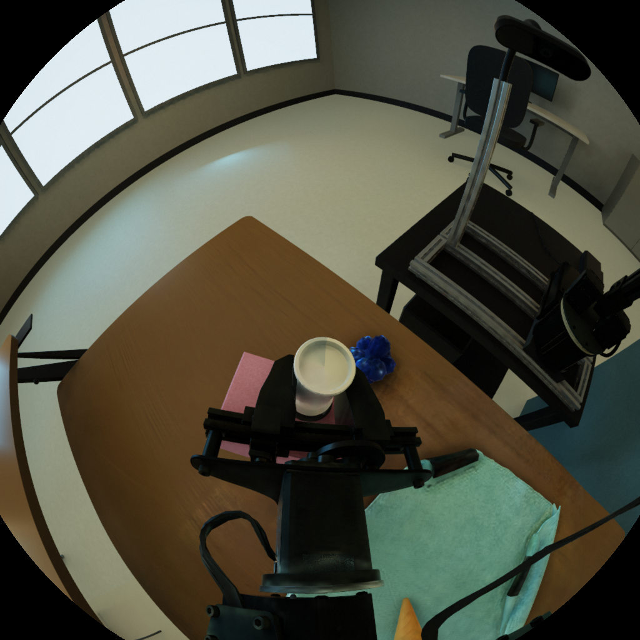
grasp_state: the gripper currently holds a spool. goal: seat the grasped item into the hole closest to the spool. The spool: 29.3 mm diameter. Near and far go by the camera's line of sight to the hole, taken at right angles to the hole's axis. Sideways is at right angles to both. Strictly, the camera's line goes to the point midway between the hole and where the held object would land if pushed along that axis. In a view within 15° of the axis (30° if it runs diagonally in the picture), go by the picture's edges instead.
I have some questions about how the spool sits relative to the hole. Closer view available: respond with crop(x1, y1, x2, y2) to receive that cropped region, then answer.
crop(230, 270, 400, 440)
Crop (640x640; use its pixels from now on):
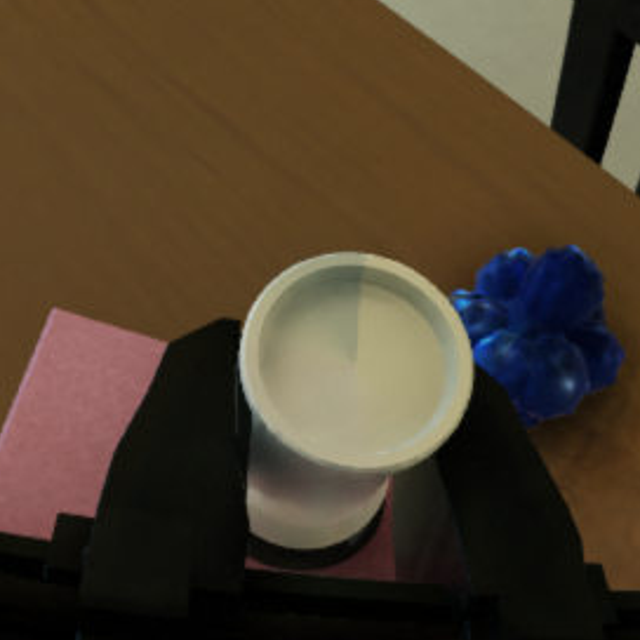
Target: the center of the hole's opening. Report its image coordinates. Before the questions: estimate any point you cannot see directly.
x=291, y=481
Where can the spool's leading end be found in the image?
x=302, y=464
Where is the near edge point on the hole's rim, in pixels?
x=255, y=549
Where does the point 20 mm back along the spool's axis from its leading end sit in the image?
x=321, y=429
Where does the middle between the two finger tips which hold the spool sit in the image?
x=322, y=404
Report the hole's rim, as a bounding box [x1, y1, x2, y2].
[204, 407, 375, 561]
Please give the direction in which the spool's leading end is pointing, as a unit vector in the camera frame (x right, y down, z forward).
[-0.18, 0.52, 0.84]
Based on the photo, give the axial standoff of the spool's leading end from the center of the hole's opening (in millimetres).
5.6
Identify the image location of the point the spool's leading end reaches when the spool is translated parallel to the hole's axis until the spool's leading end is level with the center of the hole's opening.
x=294, y=479
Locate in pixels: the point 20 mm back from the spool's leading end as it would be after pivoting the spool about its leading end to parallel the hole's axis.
x=334, y=401
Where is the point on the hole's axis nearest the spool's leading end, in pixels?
x=299, y=465
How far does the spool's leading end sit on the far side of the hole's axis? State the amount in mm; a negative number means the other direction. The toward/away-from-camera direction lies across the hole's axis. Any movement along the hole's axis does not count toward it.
0.5
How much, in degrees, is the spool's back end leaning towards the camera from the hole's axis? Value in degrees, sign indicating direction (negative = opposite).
15
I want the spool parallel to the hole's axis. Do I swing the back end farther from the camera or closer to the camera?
Farther
